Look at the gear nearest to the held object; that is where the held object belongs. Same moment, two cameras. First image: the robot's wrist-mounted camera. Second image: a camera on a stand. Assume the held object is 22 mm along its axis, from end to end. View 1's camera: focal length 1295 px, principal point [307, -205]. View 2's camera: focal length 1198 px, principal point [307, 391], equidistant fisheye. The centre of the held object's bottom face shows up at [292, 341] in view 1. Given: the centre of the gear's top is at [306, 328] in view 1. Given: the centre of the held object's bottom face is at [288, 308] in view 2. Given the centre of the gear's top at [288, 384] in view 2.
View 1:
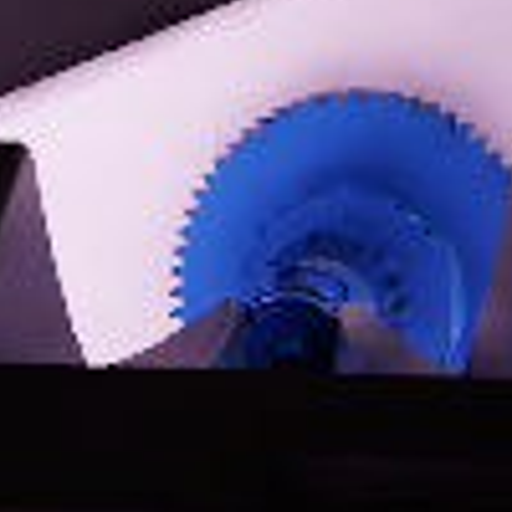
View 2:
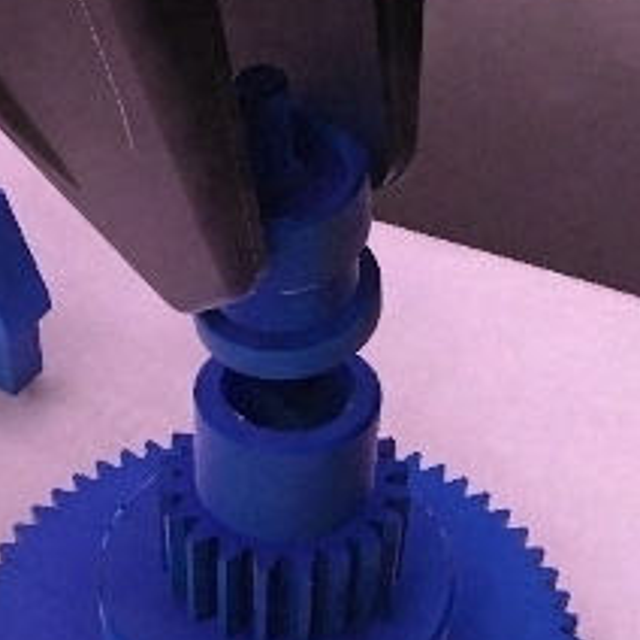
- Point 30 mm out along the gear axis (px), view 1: [242, 374]
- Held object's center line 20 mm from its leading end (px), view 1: [289, 362]
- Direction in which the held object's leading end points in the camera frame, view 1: [0.01, 0.29, 0.96]
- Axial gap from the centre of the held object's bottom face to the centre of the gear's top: 7.2 mm
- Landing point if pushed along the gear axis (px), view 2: [285, 381]
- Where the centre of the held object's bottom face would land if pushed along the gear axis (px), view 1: [305, 332]

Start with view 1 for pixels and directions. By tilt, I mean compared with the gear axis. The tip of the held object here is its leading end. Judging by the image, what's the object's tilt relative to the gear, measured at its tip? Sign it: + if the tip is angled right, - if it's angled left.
-13°

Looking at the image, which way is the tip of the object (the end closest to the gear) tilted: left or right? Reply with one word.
left

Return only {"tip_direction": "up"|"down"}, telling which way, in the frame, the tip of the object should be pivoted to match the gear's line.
{"tip_direction": "up"}

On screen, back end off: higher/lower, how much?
Higher, 4°

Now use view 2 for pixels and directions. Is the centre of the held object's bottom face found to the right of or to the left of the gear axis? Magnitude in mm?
Left, 0.3 mm

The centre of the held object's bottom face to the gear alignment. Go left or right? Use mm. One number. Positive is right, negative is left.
0.3
